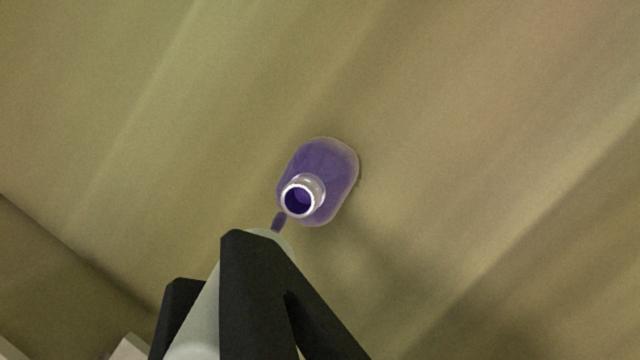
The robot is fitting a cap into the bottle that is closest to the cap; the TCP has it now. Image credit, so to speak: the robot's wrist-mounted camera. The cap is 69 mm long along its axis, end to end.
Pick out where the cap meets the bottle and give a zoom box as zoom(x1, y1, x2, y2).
zoom(240, 170, 340, 270)
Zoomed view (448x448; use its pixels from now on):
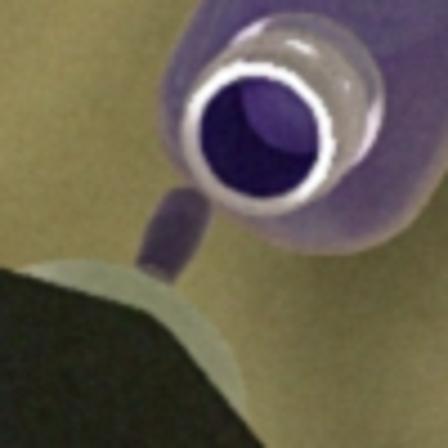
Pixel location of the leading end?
[188, 206]
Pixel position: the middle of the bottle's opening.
[258, 137]
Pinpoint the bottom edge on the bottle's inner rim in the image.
[259, 198]
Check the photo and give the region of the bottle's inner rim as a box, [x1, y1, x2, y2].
[199, 78, 318, 196]
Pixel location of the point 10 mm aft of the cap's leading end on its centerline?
[157, 268]
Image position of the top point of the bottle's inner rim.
[257, 77]
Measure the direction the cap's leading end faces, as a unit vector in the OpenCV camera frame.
[0.11, -0.31, 0.94]
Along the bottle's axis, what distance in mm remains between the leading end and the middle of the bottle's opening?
13.8 mm
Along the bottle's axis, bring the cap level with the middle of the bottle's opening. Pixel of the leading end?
[241, 153]
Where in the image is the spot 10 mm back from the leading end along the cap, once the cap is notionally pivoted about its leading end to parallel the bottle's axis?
[142, 251]
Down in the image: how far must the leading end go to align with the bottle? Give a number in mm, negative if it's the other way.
-1.2
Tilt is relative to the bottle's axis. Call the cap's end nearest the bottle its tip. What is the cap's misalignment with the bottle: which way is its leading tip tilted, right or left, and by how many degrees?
Left, 5.1 degrees
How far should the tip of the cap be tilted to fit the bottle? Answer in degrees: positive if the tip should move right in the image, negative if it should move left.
+5.1°
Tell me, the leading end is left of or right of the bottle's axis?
left
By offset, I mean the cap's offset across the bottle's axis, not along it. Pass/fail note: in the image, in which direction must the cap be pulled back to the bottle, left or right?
Right
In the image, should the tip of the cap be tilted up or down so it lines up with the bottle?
down
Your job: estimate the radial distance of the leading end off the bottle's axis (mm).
1.8 mm
